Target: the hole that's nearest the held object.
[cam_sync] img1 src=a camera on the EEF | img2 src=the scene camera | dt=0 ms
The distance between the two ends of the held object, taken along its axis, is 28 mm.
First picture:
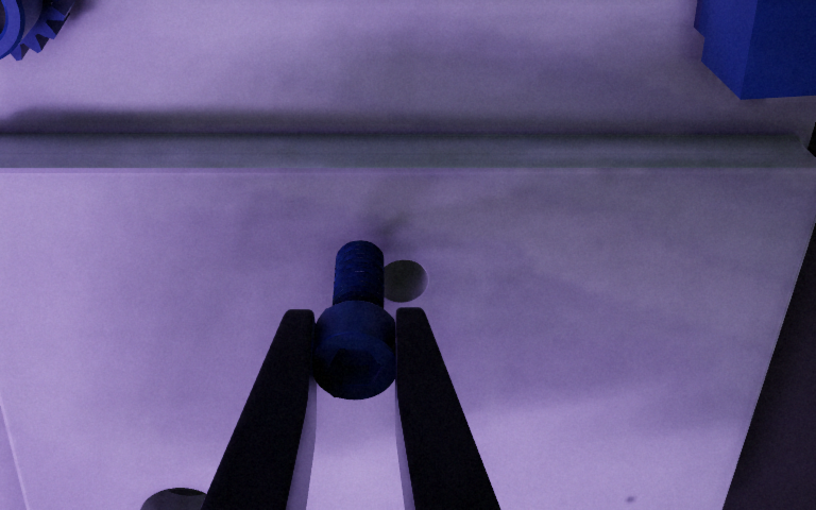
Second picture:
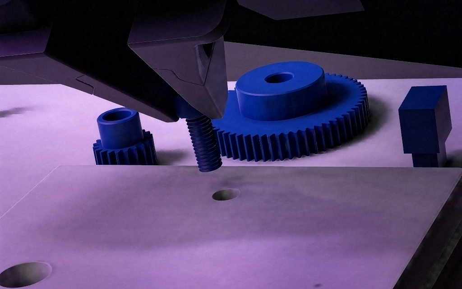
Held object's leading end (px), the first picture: [359, 258]
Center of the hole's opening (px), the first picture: [402, 281]
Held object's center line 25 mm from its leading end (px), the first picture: [354, 351]
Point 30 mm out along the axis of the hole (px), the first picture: [419, 391]
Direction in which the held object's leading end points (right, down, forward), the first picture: [-0.01, -0.54, 0.84]
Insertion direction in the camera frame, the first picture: [-0.09, -0.53, 0.84]
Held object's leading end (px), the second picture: [210, 167]
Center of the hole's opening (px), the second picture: [226, 194]
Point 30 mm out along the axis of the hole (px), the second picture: [210, 109]
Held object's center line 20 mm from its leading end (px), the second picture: [196, 111]
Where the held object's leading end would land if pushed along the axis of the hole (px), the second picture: [213, 182]
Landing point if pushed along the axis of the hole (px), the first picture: [358, 240]
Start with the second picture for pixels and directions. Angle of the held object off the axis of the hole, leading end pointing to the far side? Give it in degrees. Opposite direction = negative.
-2
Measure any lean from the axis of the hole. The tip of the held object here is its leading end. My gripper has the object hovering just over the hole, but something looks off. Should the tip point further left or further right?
Further left.
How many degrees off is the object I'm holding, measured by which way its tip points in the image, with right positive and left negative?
4°
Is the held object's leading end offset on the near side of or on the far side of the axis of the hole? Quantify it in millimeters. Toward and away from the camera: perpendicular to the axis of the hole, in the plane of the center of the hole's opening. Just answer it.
Far side, 11.4 mm
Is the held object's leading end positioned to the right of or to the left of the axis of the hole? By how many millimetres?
Left, 3.3 mm
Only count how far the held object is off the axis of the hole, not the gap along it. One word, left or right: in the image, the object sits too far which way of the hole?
left
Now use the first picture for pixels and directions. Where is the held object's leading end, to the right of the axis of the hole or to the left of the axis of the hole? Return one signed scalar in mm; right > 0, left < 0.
-6.9
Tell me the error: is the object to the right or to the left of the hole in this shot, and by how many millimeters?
To the left, 6.9 millimeters
